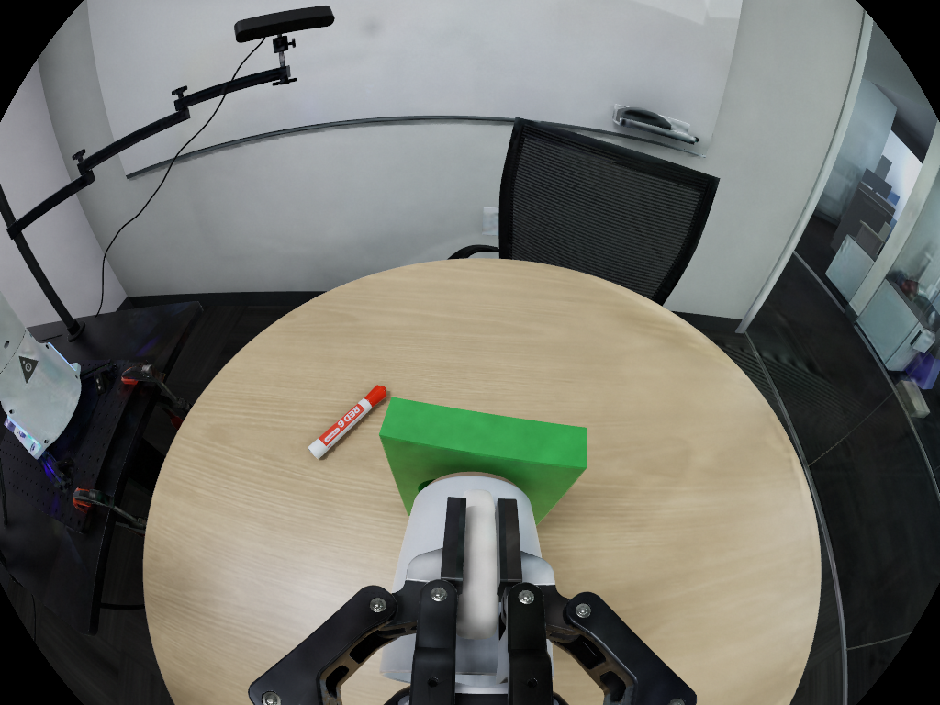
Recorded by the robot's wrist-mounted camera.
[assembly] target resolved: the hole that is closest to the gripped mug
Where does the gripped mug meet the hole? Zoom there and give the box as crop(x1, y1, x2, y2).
crop(310, 265, 750, 705)
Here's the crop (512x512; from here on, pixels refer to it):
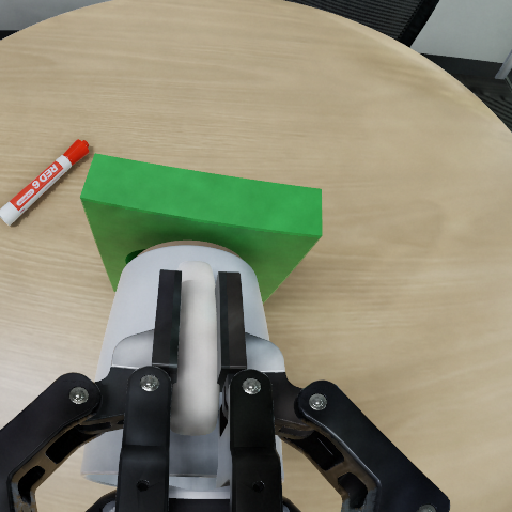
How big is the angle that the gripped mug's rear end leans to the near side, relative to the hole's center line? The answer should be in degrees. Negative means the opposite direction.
17
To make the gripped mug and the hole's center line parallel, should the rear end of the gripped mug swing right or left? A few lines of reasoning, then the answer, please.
Leading end at (189, 276)
50 mm back along its center line: (186, 351)
If it were straight, that would be at (174, 357)
The difference has a component of 10.5 px right
At about 1.87 px/mm, that's 10.5 / 1.87 = 5.6 mm
Its rear end leans asin(5.6 / 50) = 6° that way, so its leading end points left
Answer: Left
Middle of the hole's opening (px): (186, 272)
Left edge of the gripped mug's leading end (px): (129, 270)
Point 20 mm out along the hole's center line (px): (181, 300)
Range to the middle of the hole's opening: 28.9 cm
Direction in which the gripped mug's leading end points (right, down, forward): [0.03, -0.53, 0.85]
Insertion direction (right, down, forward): [0.16, -0.74, 0.66]
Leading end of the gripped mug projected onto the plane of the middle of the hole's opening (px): (192, 257)
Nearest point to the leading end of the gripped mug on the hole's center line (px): (183, 289)
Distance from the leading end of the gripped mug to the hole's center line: 31.4 mm
